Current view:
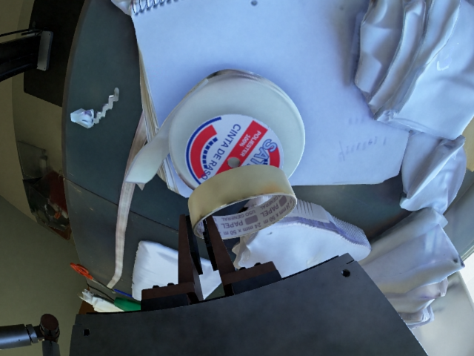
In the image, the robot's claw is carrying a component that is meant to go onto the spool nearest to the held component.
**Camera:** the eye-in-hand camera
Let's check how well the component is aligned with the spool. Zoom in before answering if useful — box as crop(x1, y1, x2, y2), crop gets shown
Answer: crop(100, 70, 320, 290)
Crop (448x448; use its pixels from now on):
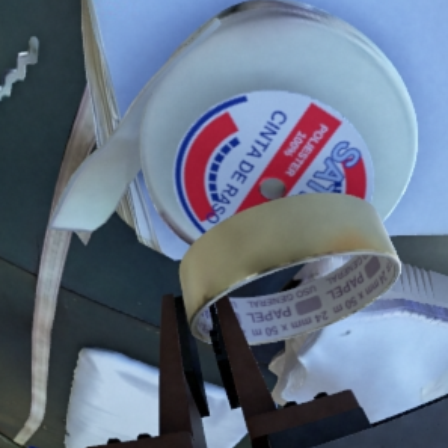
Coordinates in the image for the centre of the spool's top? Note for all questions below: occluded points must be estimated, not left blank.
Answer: (273, 189)
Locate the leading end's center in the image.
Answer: (282, 255)
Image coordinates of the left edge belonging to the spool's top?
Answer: (171, 186)
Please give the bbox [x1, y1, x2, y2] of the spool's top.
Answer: [172, 90, 374, 265]
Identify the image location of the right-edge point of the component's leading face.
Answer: (377, 232)
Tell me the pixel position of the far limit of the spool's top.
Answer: (271, 265)
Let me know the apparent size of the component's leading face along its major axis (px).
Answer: 208
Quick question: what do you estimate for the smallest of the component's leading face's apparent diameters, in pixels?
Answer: 94
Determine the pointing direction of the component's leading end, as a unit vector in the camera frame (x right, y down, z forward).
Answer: [-0.27, -0.82, 0.51]
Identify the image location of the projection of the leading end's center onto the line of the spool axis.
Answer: (271, 216)
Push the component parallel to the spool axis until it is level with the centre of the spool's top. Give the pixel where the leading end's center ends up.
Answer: (283, 227)
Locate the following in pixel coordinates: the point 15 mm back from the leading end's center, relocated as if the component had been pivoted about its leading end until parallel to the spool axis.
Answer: (282, 283)
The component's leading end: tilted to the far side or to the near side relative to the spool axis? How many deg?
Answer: 21° to the near side
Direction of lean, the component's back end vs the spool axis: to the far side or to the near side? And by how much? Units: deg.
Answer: 21° to the far side
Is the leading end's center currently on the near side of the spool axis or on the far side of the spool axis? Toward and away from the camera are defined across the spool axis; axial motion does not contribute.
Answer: far side
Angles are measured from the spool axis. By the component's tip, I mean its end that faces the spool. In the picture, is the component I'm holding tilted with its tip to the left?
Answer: Yes
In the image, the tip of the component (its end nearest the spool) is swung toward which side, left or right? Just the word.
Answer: left
